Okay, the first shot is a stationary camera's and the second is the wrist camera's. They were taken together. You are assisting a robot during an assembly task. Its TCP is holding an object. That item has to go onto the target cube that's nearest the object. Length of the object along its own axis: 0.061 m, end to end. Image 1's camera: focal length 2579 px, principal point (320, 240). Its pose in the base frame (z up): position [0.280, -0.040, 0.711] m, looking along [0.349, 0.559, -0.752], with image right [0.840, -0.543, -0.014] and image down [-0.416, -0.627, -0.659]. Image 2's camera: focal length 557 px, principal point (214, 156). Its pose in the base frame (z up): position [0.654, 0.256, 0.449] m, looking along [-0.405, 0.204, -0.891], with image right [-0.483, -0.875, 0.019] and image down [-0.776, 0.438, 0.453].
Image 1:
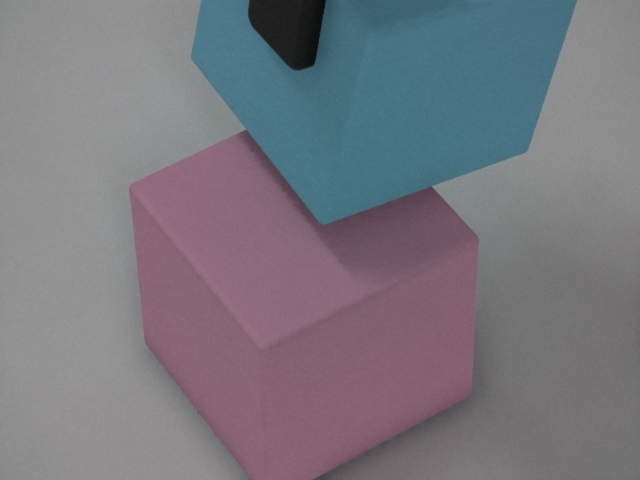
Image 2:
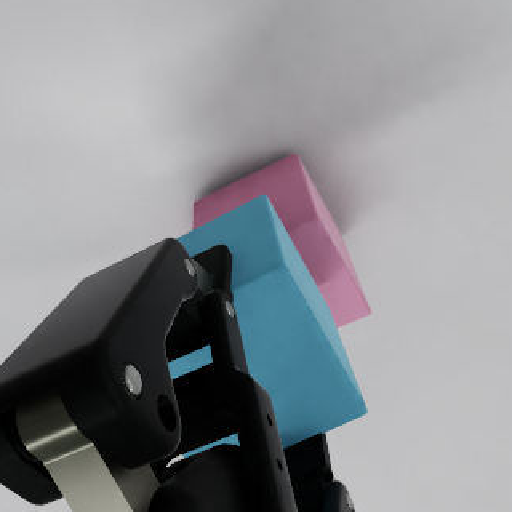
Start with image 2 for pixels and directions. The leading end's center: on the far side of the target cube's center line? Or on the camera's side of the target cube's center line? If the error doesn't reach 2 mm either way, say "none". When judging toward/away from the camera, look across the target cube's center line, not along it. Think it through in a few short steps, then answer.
Image 2: leading end at (233, 284), target cube at (283, 296)
Image 1: leading end at (358, 106), target cube at (302, 209)
Let g be the gap along the axis, d the offset away from image 2's camera, and s the offset to the right in image 2
s ≈ -20.5 mm
In image 2 it looks -7.7 mm out along the axis: 0.66 g + 0.75 d + 0.05 s = -7.7
In image 1 it looks 14.1 mm across the axis (right is positive): -0.98 d + 0.18 s = 14.1
Solving: g = 10.5 mm, d = -18.2 mm
Final answer: Camera's side
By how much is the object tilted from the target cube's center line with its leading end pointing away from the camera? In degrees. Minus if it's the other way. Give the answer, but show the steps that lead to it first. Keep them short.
Leading end at (233, 284)
10 mm back along its center line: (234, 297)
If it were straight, that would be at (235, 301)
The difference has a component of 3.6 px towards the camera
At about 1.96 px/mm, that's 3.6 / 1.96 = 1.8 mm
Its back end leans asin(1.8 / 10) = 10° that way, so its leading end points away from the camera
Final answer: 10
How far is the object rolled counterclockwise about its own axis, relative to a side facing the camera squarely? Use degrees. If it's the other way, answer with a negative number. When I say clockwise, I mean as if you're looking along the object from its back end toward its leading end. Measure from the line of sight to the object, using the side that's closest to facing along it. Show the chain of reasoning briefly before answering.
Across its leading end, its midline runs from (170, 315) to (298, 253)
Square to the camera, that would run from (161, 290) to (306, 279)
So it's rolled about 24° counterclockwise
Final answer: 24
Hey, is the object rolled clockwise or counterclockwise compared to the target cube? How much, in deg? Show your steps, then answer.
Across its leading end, its midline runs from (170, 315) to (298, 253)
Matched to the target cube, that would run from (170, 316) to (298, 252)
So it's rolled about 0°
Final answer: 0°
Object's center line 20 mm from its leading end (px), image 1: (373, 45)
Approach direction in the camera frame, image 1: [0.01, 0.66, 0.75]
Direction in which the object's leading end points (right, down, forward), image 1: [-0.17, 0.67, 0.72]
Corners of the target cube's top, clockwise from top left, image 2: (189, 275), (318, 216), (373, 315), (253, 364)
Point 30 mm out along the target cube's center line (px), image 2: (293, 347)
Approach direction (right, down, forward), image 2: [-0.02, -0.45, 0.89]
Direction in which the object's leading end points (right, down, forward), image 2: [-0.01, -0.28, 0.96]
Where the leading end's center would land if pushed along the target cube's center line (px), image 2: (232, 269)
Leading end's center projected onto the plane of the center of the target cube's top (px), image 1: (358, 135)
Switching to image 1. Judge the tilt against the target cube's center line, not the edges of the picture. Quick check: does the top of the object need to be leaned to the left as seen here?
Yes.
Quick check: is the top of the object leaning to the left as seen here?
No.
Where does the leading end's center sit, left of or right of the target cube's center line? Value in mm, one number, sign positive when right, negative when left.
13.7
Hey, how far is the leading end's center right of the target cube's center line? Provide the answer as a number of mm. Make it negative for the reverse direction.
13.7
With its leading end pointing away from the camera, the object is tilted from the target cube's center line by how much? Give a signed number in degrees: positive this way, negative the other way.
-1
